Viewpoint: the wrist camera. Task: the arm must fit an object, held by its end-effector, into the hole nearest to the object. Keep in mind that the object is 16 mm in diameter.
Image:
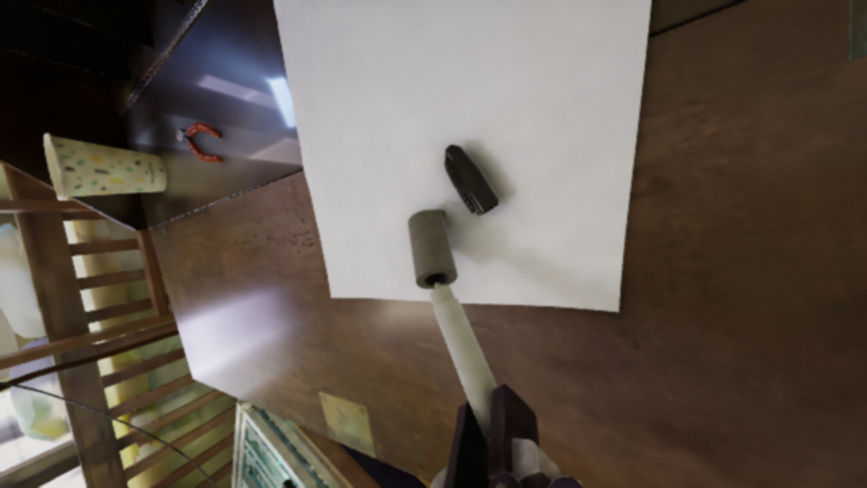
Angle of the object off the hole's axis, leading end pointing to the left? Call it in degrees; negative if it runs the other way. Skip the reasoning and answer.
10.5
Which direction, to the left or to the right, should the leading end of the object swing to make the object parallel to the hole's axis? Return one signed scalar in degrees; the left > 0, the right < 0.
-10.5
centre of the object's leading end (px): (436, 282)
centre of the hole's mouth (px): (437, 279)
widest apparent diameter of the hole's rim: 26 px
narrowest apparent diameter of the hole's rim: 12 px
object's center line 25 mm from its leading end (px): (451, 319)
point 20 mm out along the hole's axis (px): (442, 309)
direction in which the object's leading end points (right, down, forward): [-0.34, -0.75, 0.57]
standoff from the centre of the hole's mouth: 3.2 mm
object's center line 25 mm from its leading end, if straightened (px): (444, 321)
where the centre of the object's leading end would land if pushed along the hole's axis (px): (435, 278)
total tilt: 10.6°
